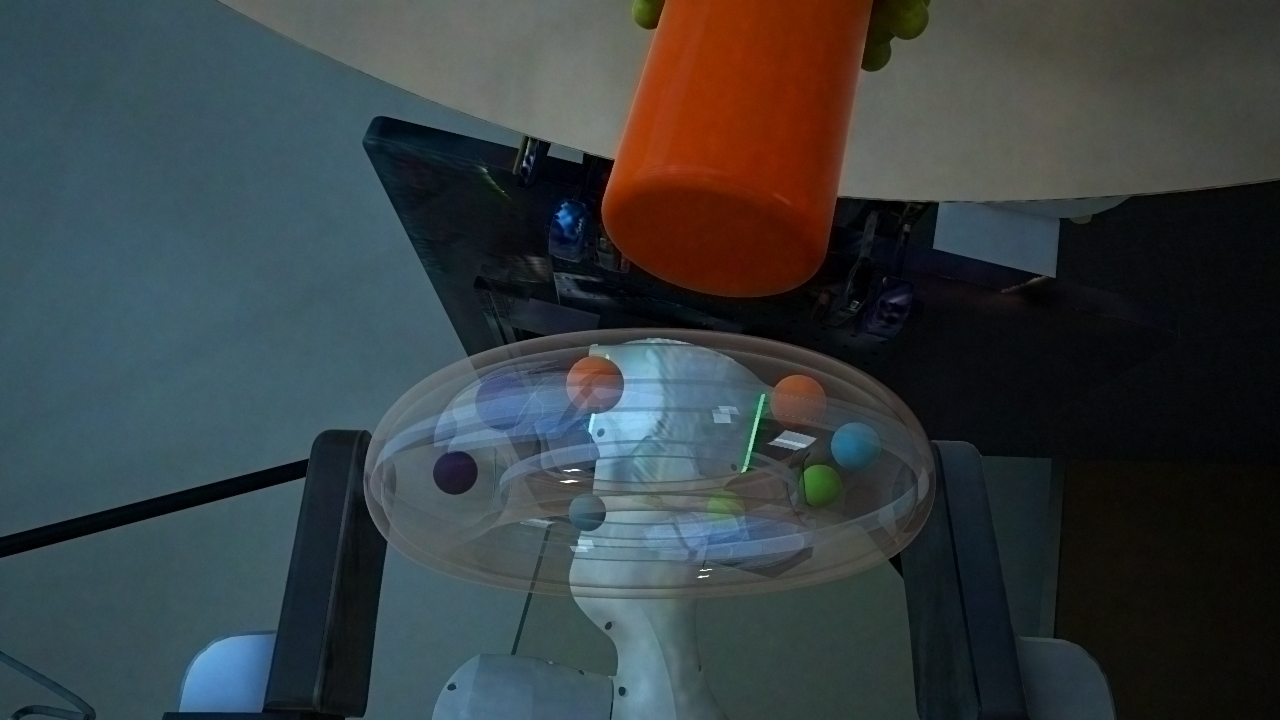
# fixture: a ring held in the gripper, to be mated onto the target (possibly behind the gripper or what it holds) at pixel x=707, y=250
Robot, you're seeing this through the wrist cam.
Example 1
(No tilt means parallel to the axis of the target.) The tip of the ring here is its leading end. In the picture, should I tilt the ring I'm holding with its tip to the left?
No

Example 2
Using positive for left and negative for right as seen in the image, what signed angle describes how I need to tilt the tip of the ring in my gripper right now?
-14°

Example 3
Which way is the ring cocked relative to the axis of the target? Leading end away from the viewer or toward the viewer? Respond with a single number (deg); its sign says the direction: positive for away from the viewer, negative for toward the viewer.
5

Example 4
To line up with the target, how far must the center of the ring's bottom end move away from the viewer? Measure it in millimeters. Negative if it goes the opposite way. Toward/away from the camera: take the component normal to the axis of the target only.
0.2
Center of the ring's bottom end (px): [648, 426]
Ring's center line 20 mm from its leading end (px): [649, 552]
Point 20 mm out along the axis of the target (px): [681, 354]
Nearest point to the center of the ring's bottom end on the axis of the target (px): [662, 430]
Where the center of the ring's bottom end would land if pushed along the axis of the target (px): [694, 246]
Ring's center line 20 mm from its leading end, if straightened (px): [616, 550]
